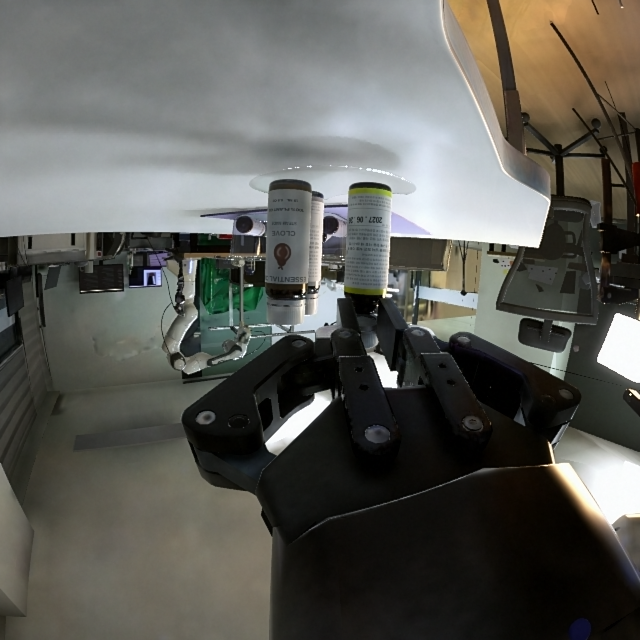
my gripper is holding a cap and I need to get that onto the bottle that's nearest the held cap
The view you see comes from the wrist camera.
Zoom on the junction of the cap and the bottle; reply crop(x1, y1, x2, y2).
crop(310, 270, 410, 370)
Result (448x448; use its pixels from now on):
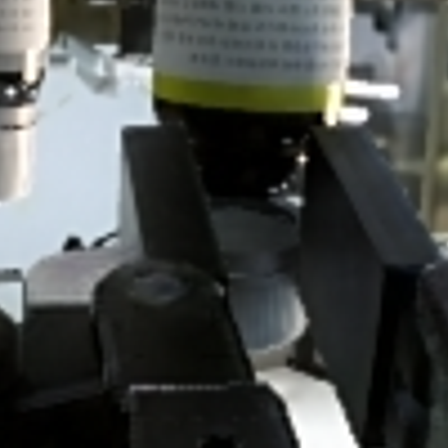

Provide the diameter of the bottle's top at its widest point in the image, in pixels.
128 px

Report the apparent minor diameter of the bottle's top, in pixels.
22 px

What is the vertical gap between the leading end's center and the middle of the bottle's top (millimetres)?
3.8 mm

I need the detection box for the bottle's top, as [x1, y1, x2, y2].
[178, 175, 306, 199]

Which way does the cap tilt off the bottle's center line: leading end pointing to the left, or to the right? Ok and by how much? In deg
0°

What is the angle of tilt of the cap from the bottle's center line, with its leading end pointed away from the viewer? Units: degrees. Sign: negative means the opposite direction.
-11

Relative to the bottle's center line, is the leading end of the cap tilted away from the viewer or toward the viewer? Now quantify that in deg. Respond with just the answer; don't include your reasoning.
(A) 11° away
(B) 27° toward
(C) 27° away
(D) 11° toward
D

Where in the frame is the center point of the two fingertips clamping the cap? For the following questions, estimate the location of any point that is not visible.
(239, 205)

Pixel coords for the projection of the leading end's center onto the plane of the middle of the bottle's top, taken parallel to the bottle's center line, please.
(233, 188)

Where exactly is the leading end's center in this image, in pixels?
(231, 217)

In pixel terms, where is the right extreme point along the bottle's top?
(306, 191)

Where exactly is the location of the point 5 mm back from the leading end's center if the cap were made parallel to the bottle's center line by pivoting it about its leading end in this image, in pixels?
(228, 257)

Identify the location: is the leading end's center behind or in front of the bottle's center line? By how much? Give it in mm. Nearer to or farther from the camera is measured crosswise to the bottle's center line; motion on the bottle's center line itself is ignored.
Hard to tell from this view: probably between 12.0 mm in front and 2.0 mm behind. I'd look again from closer, or from another side.

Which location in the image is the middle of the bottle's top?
(242, 187)

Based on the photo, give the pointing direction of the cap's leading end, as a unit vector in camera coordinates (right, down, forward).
[0.01, -0.93, -0.38]

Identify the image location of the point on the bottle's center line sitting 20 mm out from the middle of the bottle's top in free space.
(230, 342)

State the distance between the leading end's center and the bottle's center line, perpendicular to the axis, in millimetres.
1.5 mm
